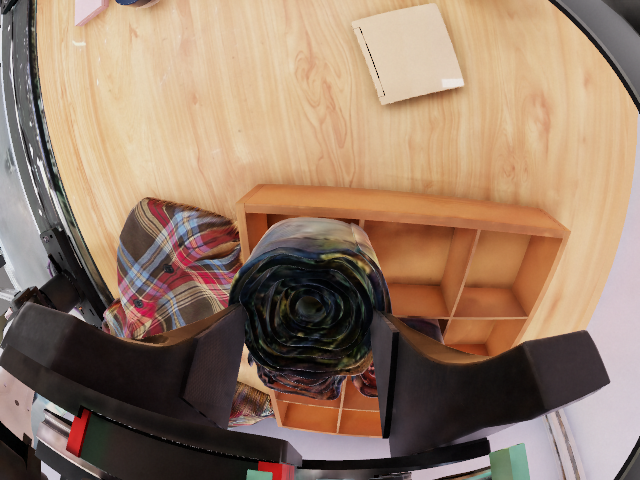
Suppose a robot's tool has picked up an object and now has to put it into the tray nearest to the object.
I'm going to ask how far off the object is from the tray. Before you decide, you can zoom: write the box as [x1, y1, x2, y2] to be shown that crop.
[160, 120, 430, 390]
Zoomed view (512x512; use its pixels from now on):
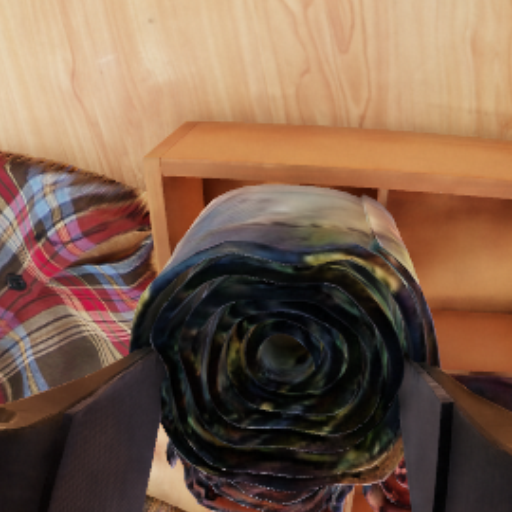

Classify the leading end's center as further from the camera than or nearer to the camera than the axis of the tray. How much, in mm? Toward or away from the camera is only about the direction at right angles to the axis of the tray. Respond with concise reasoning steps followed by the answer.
Leading end at x=295, y=288, tray at x=269, y=276
Gap along the axis ≈ 10.3 mm
Pushed straight in, it lands at x=299, y=273
Its miss has a component of 12.4 px nearer to the camera
Scale that way ≈ 2.13 px/mm
Offset = 12.4 / 2.13 = 5.8 mm
So: nearer, 5.8 mm

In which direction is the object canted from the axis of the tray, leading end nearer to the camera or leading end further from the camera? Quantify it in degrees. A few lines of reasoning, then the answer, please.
If it were straight, the object would be seen about 35° from end-on
It's seen about 26° from end-on
Its rear end leans 35 - 26 = 9° nearer to the camera, so its leading end points further from the camera
So: further, 9 degrees

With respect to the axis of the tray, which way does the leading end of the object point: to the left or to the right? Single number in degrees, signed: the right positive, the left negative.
-3
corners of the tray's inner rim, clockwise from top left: x=161, y=174, x=381, y=187, x=364, y=364, x=183, y=344
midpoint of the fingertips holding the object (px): x=284, y=342
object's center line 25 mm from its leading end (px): x=291, y=321
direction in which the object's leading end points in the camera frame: [0.04, -0.33, 0.94]
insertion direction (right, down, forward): [0.14, -0.46, 0.88]
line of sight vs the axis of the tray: 35 degrees
